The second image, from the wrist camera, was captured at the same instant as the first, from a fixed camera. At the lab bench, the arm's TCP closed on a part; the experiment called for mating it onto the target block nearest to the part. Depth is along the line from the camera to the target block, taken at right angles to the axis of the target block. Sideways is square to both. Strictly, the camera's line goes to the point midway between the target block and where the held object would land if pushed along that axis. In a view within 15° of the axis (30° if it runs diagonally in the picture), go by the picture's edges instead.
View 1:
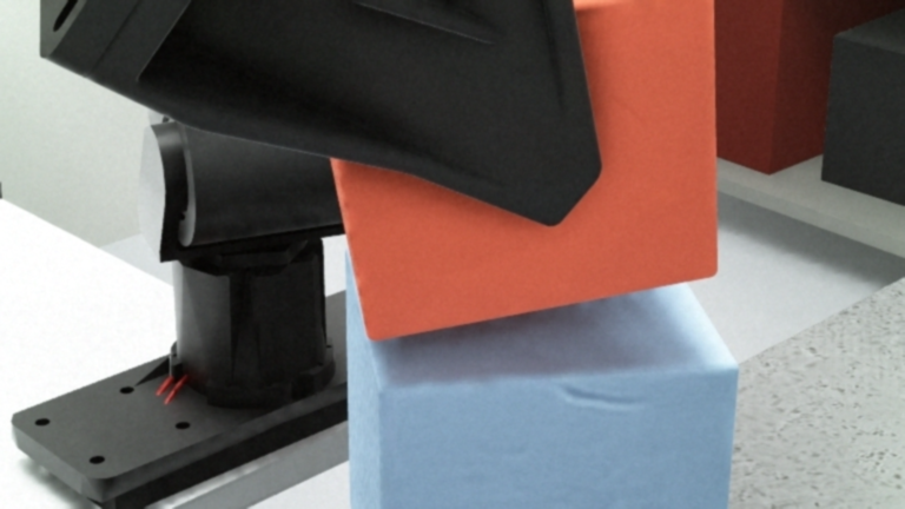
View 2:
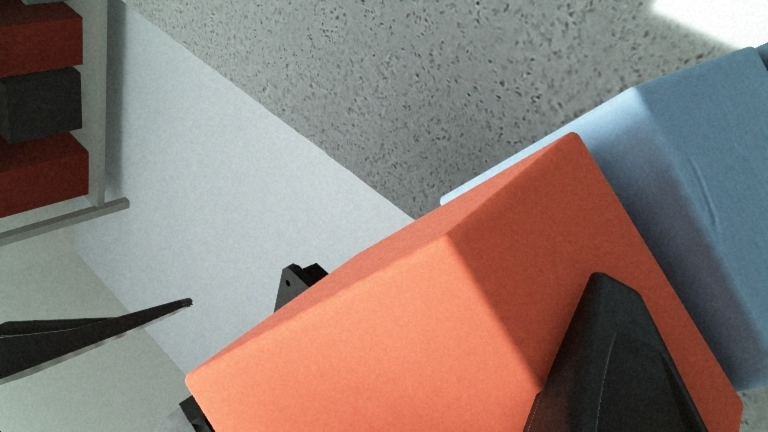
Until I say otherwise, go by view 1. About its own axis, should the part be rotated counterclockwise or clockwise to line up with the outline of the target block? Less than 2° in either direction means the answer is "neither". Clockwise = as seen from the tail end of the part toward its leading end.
neither
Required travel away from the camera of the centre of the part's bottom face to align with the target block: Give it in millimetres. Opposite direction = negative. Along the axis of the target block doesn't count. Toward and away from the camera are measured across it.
-4.6
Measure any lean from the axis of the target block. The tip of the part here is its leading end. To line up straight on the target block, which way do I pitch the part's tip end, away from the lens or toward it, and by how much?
Toward the lens, 15°
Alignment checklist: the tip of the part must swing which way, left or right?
left
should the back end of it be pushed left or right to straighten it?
right
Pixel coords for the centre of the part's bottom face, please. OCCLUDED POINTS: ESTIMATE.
(511, 208)
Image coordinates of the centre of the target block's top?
(529, 298)
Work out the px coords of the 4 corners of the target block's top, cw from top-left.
(343, 241), (654, 223), (743, 364), (378, 389)
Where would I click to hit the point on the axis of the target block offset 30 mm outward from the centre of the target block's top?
(533, 129)
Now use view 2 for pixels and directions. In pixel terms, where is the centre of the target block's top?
(585, 278)
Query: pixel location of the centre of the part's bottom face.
(531, 322)
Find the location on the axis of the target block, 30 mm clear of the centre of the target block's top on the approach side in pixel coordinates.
(493, 336)
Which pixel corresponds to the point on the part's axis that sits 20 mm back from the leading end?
(492, 373)
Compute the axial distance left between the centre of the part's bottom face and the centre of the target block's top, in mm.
14.3
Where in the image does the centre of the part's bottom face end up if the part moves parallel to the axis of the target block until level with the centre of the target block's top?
(571, 296)
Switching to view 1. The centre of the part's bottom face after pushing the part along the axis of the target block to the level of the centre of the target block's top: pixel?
(509, 286)
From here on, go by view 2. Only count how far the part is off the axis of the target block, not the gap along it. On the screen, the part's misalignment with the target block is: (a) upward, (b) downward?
(b) downward
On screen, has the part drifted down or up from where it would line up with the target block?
Down
